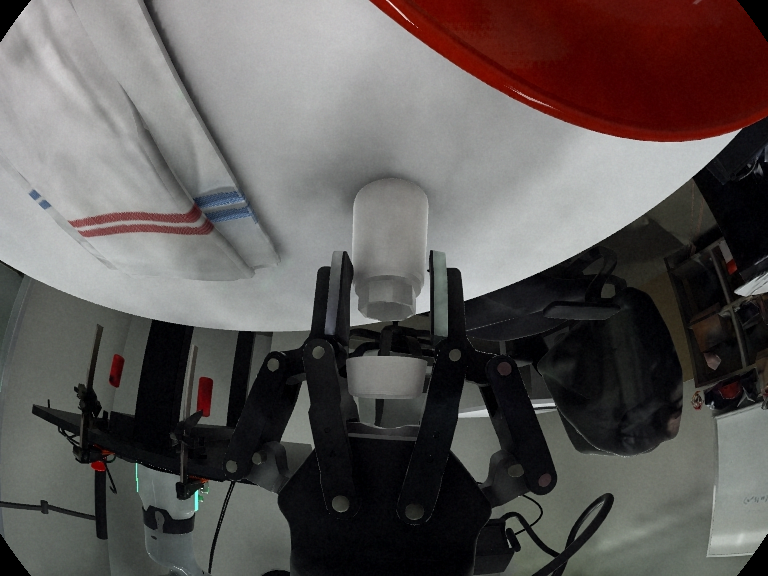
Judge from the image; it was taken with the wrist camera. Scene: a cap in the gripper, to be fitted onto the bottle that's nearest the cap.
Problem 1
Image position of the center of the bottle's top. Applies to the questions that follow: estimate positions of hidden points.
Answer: [387, 311]
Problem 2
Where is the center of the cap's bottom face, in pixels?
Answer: [386, 362]
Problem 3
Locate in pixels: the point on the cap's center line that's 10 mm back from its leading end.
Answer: [385, 387]
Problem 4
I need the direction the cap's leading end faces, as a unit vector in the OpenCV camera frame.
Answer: [0.03, -0.93, 0.37]
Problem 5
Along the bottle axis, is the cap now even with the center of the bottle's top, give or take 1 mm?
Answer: no
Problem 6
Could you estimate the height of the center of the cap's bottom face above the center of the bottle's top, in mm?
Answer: 28 mm
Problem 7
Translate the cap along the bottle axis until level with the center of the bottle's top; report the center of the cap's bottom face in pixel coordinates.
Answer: [388, 298]
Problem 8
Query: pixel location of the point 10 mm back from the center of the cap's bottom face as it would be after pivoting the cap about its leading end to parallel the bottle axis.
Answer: [385, 387]
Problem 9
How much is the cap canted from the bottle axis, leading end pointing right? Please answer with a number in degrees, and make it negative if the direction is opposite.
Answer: 0
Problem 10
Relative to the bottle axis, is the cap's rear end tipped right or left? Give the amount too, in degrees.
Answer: 0 deg
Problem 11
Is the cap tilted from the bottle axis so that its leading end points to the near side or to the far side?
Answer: near side
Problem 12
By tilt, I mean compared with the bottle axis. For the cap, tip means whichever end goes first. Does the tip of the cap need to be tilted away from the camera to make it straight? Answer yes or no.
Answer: yes
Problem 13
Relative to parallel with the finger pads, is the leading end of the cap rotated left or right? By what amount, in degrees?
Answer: 0 deg
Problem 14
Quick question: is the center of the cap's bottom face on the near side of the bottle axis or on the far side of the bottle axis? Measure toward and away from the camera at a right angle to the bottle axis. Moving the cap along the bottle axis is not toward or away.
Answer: near side
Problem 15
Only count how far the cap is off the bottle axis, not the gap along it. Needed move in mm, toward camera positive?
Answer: -16 mm
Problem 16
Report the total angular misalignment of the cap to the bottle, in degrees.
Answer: 5 deg
